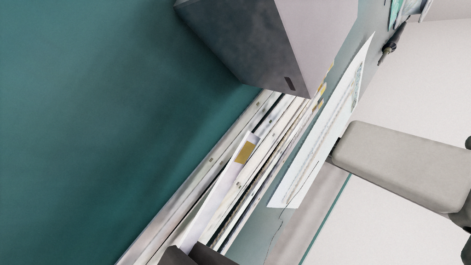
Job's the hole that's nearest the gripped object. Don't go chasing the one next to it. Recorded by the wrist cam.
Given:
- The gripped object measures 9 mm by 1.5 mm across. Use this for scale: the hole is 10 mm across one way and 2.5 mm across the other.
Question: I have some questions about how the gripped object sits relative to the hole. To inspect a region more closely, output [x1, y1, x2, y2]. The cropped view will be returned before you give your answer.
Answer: [160, 20, 340, 200]
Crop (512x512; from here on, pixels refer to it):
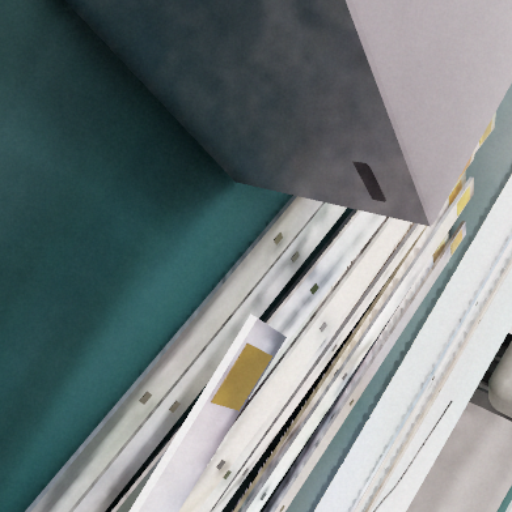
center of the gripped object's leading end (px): (269, 326)
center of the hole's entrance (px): (370, 182)
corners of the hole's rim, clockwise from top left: (351, 161), (368, 163), (387, 202), (372, 199)
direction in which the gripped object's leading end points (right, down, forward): [0.52, -0.85, -0.03]
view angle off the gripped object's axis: 89°
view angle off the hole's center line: 66°
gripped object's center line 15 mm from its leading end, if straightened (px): (218, 418)
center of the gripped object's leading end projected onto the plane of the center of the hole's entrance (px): (357, 169)

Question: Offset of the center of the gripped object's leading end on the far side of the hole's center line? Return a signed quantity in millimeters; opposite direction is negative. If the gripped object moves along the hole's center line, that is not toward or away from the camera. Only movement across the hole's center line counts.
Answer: -2

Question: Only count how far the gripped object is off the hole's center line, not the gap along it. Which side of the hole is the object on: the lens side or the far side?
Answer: the lens side

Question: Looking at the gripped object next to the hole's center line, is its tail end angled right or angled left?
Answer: left

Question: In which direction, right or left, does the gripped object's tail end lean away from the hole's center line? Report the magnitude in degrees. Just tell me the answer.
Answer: left, 3°

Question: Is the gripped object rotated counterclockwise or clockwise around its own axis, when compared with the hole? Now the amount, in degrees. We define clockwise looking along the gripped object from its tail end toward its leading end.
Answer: 0°
